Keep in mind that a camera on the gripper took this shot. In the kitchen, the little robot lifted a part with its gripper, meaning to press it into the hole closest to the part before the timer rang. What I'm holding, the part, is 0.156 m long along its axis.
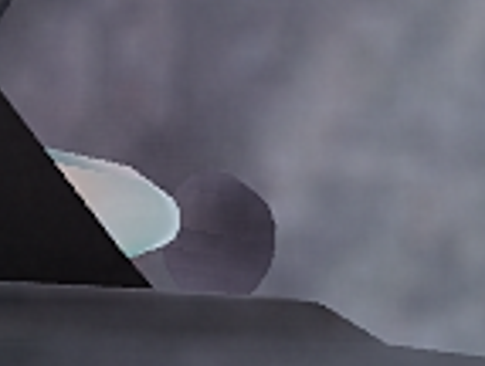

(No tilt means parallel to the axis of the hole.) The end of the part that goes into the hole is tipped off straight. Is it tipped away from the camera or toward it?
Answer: toward

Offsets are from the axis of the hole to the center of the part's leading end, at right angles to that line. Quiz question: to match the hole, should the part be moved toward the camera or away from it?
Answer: Toward it

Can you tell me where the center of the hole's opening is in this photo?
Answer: (217, 236)

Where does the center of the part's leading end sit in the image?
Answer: (160, 219)

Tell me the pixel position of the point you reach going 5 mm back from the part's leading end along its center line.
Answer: (119, 211)

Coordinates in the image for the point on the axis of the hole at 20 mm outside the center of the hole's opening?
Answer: (60, 205)

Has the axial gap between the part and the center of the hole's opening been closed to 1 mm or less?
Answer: no

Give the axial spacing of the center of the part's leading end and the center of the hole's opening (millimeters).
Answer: 4 mm

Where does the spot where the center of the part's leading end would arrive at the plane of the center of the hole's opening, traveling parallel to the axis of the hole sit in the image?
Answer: (193, 226)

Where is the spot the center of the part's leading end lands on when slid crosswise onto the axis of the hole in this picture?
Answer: (184, 229)

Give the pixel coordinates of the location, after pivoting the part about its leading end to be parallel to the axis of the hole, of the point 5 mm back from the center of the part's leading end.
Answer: (122, 212)
